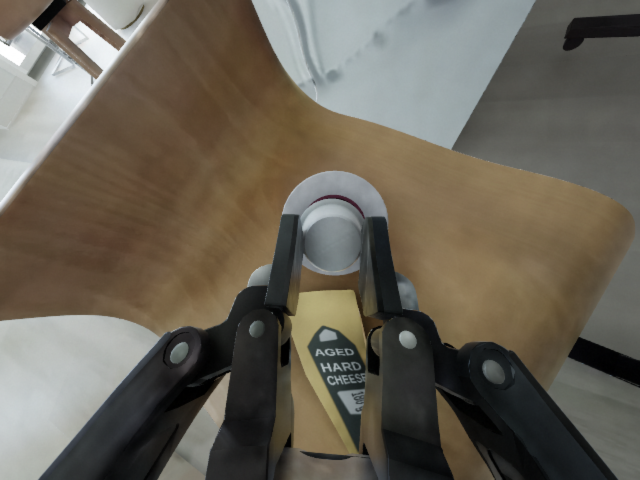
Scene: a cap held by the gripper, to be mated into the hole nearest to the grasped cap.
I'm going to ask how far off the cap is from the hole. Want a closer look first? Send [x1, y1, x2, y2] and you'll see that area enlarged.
[280, 150, 420, 290]
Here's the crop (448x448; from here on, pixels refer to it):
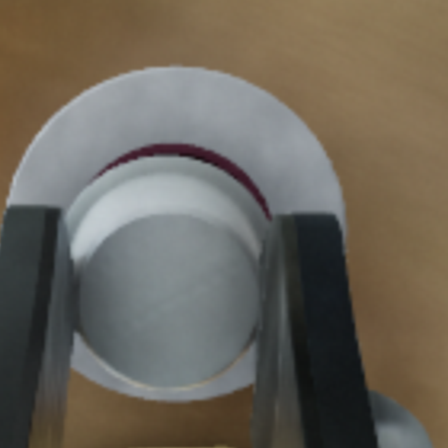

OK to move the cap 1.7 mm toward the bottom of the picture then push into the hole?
Not yet. Swing the cap's tail end 4° to the left and 3° toward the bottom of the picture, pivoting on its leading end. Then make that move, and slide it straight in.

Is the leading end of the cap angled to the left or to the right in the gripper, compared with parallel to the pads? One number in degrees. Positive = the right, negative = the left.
-1

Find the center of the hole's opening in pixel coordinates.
[170, 248]

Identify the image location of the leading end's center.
[164, 269]

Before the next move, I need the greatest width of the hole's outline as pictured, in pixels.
188

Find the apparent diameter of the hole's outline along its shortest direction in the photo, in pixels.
182

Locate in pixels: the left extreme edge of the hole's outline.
[77, 246]

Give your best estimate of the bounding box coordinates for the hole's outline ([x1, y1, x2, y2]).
[78, 152, 265, 336]

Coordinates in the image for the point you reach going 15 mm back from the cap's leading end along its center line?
[167, 290]

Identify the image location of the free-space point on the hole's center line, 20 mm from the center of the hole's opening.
[167, 273]

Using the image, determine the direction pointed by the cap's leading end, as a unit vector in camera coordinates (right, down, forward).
[0.03, -0.24, 0.97]

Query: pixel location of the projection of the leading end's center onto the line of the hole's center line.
[166, 279]

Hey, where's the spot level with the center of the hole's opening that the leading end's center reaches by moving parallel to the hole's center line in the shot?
[169, 240]
